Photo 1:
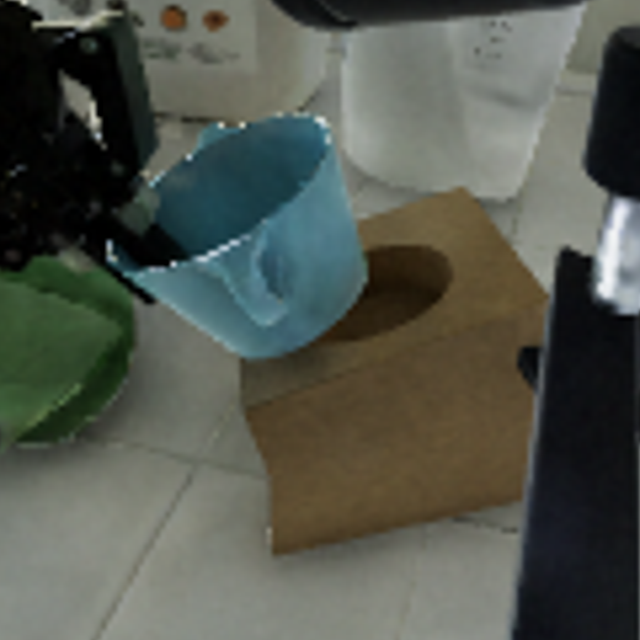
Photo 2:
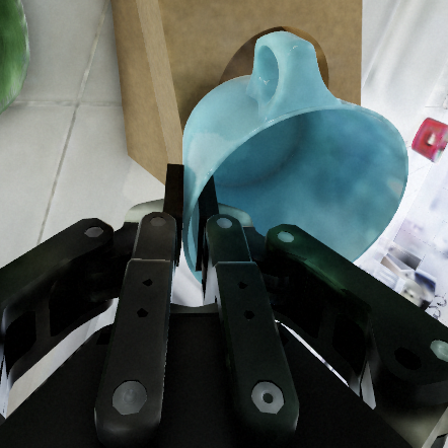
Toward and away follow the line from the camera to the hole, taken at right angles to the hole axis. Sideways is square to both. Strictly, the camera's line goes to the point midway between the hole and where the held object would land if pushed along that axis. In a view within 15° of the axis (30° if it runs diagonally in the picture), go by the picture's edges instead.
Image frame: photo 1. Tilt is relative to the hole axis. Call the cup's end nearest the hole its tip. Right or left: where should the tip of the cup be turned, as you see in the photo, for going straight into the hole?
left
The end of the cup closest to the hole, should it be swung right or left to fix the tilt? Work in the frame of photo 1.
It should be swung left.
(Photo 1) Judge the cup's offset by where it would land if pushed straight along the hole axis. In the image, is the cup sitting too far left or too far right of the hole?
Left
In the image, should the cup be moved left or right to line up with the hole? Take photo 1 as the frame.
Right
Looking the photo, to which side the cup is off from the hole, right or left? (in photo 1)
Left
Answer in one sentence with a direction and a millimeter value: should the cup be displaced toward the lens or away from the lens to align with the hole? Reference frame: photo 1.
It should be displaced 6 mm away from the lens.
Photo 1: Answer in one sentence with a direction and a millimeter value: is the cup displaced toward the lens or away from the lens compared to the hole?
It is displaced 6 mm toward the lens.
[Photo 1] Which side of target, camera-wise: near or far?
Near.
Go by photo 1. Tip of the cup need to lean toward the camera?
Yes
